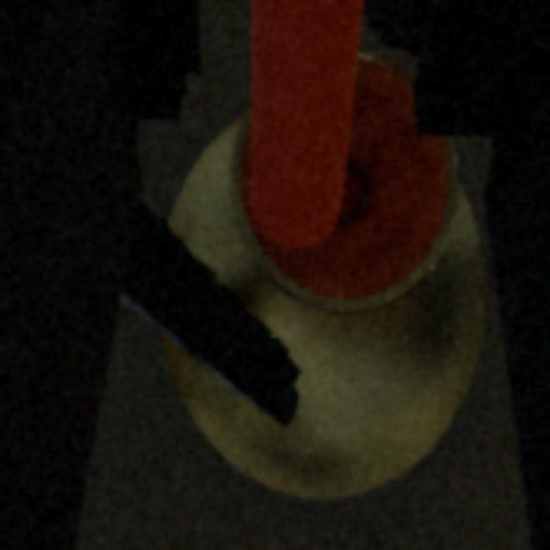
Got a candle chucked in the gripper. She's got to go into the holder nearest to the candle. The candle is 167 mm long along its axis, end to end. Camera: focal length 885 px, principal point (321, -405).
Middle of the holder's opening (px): (344, 167)
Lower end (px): (296, 199)
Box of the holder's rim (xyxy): [244, 61, 444, 293]
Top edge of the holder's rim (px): (342, 61)
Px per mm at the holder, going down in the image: 7.5
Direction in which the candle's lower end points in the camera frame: [-0.04, 0.85, 0.52]
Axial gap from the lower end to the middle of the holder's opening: 0.0244 m
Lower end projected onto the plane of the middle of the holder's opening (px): (291, 245)
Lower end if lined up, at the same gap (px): (356, 113)
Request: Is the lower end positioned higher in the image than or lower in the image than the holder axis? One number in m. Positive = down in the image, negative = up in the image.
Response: 0.0099
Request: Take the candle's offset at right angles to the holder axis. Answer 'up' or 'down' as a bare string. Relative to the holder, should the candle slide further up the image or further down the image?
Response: up
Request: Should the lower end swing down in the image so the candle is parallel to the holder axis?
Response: No
